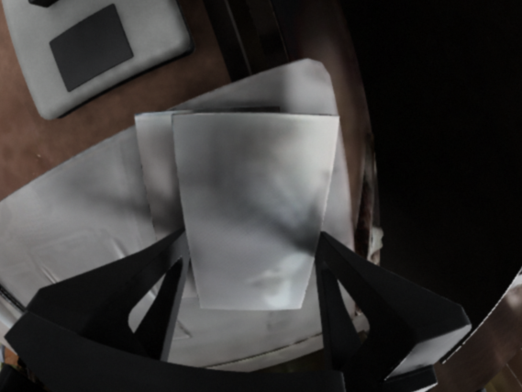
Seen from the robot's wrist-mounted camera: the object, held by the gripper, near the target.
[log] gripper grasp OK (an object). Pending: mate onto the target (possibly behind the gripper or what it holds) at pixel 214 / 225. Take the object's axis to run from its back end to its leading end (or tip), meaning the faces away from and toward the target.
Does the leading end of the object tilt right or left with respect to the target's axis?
right

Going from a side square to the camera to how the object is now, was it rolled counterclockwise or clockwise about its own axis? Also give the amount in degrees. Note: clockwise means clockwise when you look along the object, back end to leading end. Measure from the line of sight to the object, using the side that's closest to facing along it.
clockwise, 2°
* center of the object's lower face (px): (253, 238)
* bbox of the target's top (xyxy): [132, 105, 280, 298]
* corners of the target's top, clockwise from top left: (132, 113), (280, 105), (267, 289), (172, 298)
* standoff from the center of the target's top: 13.1 mm
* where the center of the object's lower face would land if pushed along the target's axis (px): (248, 221)
